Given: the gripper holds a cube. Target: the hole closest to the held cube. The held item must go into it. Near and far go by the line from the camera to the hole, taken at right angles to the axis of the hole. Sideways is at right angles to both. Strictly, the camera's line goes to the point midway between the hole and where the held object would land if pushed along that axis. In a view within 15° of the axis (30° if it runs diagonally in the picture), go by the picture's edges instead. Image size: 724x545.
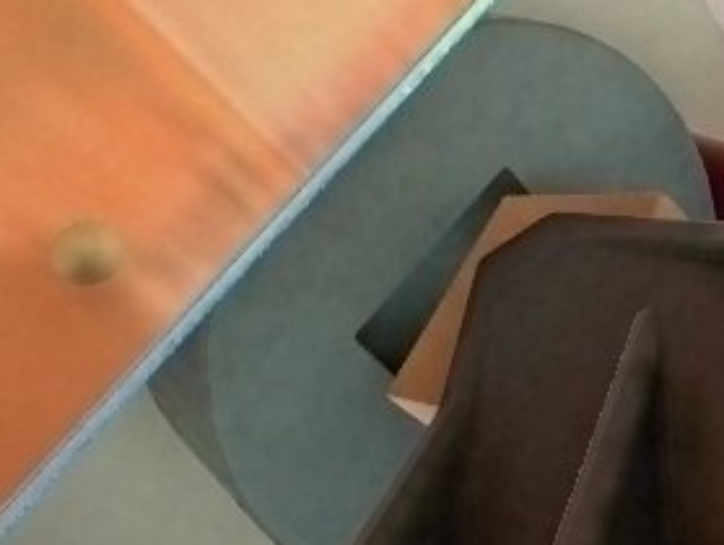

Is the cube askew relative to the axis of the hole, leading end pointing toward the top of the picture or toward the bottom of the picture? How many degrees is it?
Down, 12 deg
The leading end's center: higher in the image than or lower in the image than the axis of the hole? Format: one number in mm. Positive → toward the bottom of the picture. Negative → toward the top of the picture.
2.3
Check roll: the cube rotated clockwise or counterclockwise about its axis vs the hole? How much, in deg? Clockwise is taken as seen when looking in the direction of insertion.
Counterclockwise, 5 deg
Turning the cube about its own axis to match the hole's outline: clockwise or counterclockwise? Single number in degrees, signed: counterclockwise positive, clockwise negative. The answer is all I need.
-5
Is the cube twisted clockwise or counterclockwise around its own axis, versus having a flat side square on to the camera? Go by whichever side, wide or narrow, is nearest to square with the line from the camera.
Clockwise
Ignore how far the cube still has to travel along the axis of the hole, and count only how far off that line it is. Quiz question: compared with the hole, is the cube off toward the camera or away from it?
Toward it
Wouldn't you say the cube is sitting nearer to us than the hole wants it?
Yes
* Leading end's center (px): (525, 355)
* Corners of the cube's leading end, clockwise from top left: (503, 193), (646, 322), (547, 512), (383, 395)
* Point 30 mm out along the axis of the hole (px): (633, 393)
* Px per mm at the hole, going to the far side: 5.9
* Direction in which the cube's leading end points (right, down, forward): [-0.63, -0.01, 0.78]
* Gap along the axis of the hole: 11.3 mm
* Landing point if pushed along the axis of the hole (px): (480, 329)
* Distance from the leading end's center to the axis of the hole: 2.8 mm
